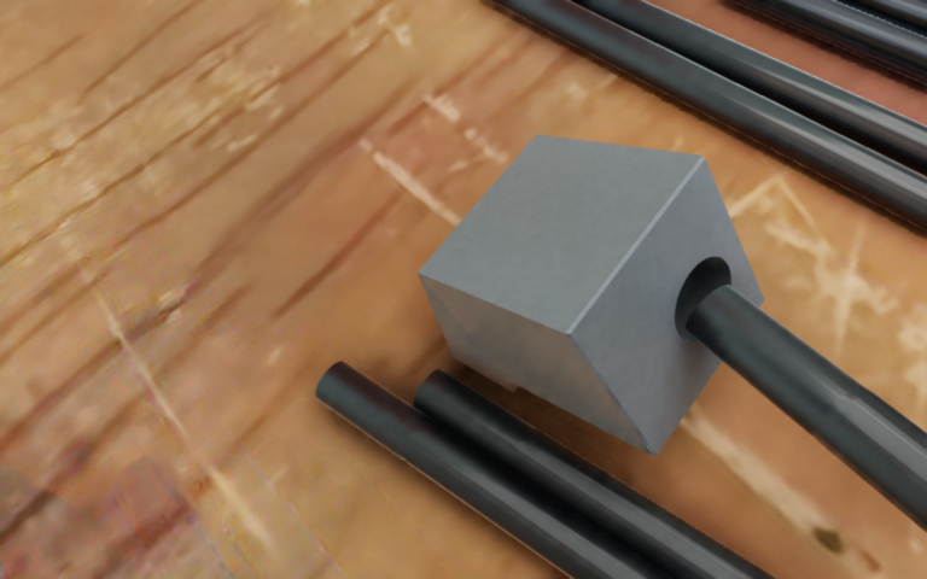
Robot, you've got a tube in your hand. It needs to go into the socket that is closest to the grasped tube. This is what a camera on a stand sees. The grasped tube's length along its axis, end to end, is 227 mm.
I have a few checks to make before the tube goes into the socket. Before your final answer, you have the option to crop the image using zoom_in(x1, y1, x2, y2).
zoom_in(620, 190, 900, 470)
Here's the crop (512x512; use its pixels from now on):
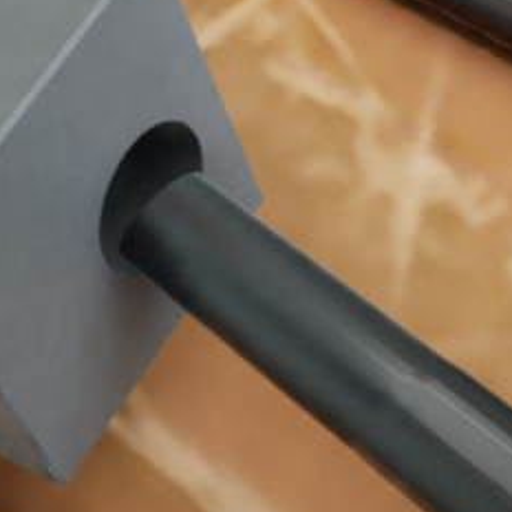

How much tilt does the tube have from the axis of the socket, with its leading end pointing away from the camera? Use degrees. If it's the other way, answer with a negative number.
-10

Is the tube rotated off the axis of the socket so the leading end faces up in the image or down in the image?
Up

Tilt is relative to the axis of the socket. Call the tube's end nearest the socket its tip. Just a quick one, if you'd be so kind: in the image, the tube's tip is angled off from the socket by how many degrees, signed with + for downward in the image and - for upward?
-20°
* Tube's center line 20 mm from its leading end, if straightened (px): (350, 275)

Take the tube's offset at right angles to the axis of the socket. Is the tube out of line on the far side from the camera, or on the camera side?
On the camera side, 1.1 mm.

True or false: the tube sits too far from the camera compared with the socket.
False

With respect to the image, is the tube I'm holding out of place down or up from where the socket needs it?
down
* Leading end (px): (160, 216)
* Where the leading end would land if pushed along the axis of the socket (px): (142, 210)
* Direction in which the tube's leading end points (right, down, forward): [-0.57, -0.59, 0.57]
